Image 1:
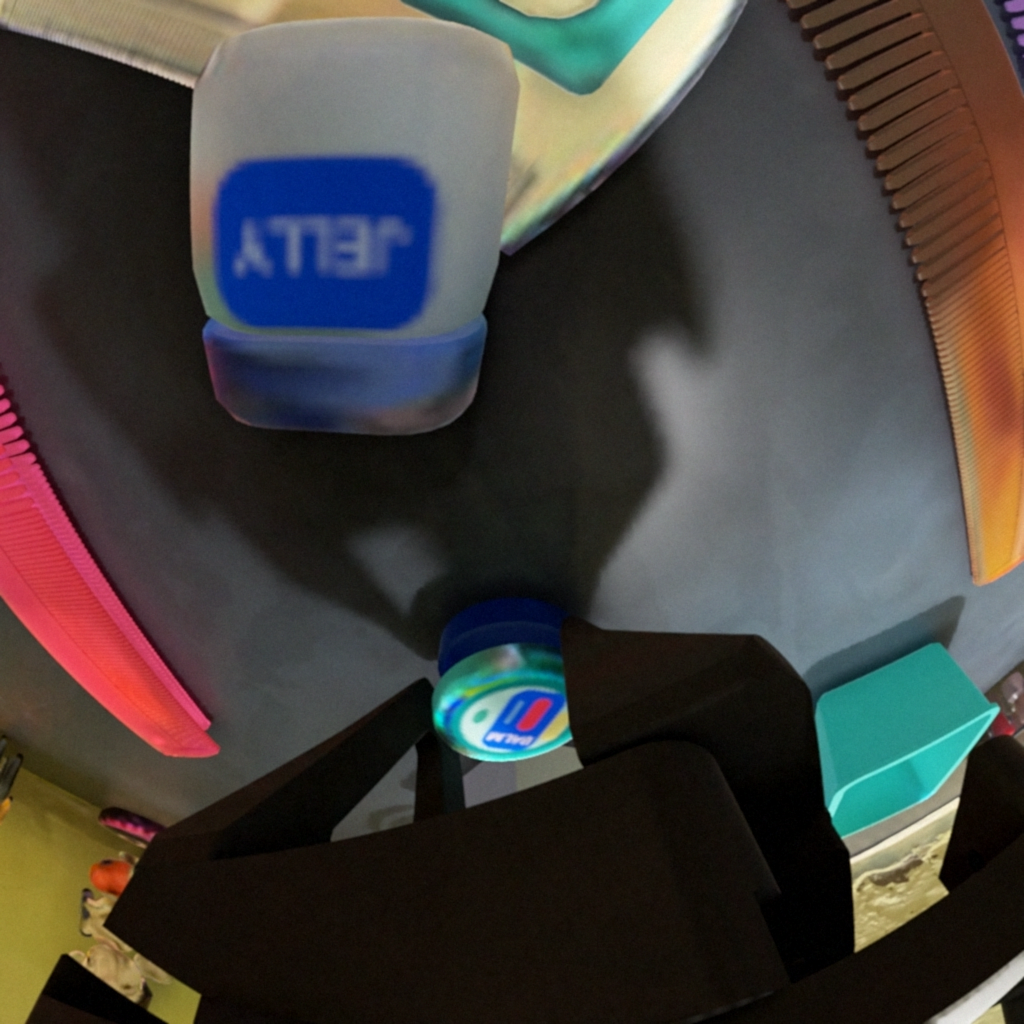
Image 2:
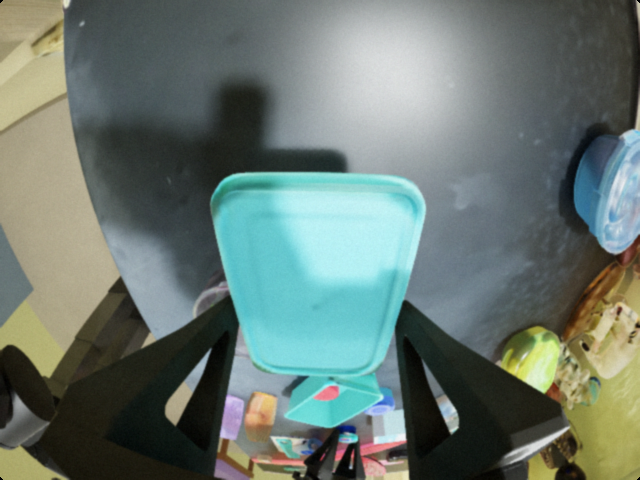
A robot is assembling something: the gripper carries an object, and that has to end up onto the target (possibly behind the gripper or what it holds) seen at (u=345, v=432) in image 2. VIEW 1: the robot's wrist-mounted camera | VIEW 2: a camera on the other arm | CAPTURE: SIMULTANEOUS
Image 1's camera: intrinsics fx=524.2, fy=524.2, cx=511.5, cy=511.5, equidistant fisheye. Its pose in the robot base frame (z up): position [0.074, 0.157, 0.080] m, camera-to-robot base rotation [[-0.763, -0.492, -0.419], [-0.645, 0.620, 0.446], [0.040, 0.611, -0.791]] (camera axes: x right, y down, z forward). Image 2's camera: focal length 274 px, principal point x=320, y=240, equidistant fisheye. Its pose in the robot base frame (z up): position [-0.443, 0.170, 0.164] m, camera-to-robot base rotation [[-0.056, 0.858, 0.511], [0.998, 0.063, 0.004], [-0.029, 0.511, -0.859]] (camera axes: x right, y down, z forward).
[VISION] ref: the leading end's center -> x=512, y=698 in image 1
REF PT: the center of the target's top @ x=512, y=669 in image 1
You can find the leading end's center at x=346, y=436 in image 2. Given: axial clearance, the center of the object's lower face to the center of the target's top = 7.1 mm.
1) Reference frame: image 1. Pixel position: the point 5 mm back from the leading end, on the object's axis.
x=516, y=715
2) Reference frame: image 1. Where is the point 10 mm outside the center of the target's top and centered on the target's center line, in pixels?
x=514, y=705
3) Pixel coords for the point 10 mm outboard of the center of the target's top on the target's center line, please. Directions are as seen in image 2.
x=345, y=438
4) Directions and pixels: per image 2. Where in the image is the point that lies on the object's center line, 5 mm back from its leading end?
x=346, y=439
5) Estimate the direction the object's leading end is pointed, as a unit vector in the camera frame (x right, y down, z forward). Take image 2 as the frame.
[0.18, -0.47, 0.86]
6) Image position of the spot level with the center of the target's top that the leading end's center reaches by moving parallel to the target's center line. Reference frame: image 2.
x=346, y=432
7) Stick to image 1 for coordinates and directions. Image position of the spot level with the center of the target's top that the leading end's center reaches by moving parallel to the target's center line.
x=511, y=673
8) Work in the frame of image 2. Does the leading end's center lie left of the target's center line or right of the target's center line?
Right
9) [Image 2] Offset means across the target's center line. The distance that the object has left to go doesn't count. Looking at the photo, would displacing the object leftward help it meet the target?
Yes
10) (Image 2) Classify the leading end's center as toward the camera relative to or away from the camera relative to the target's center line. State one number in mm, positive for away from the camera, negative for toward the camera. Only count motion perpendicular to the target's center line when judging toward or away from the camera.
-1
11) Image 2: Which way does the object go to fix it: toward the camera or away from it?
Away from the camera, 1 mm.
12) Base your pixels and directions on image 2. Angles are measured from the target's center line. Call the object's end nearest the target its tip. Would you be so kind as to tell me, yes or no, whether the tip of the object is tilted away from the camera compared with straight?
Yes
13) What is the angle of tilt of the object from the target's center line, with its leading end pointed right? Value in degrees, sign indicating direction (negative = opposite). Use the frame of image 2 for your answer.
8.3
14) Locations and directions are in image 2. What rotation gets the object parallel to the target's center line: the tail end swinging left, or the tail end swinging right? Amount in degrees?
Right, 8.3 degrees
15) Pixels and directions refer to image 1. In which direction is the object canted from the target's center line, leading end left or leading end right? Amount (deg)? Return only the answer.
Left, 6.7 degrees
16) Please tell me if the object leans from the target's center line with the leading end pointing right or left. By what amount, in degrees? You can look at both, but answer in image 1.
Left, 6.7 degrees
